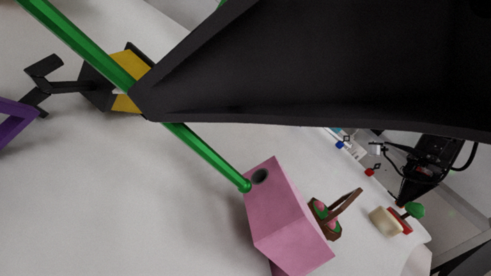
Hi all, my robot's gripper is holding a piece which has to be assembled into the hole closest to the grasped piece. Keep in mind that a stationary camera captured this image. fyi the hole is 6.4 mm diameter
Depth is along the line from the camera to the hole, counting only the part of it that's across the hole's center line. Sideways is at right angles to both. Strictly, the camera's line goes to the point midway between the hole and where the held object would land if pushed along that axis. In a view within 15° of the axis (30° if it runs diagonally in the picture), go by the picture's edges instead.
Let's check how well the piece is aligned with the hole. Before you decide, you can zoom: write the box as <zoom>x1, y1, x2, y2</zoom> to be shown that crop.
<zoom>180, 120, 320, 260</zoom>
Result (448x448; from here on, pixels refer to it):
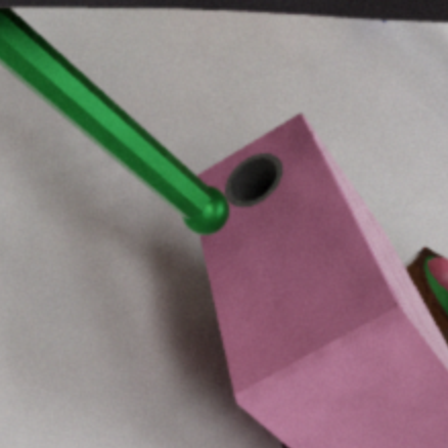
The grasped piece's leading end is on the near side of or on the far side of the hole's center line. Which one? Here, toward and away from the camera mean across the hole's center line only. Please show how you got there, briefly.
Leading end at (219, 222), hole at (253, 179)
Gap along the axis ≈ 3.0 mm
Pushed straight in, it lands at (232, 237)
Its miss has a component of 29.0 px to the near side
Scale that way ≈ 5.8 px/mm
Offset = 29.0 / 5.8 = 5.0 mm
=> near side
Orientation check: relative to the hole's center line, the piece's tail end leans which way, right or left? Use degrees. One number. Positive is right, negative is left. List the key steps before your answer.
Leading end at (219, 222)
30 mm back along its center line: (22, 51)
If it were straight, that would be at (47, 34)
The difference has a component of 31.1 px left
At about 11.31 px/mm, that's 31.1 / 11.31 = 2.7 mm
Its tail end leans asin(2.7 / 30) = 5° that way, so its leading end points right
=> -5
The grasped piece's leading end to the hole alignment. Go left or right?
right
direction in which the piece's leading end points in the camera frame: [0.60, 0.64, 0.48]
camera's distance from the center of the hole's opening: 8.2 cm
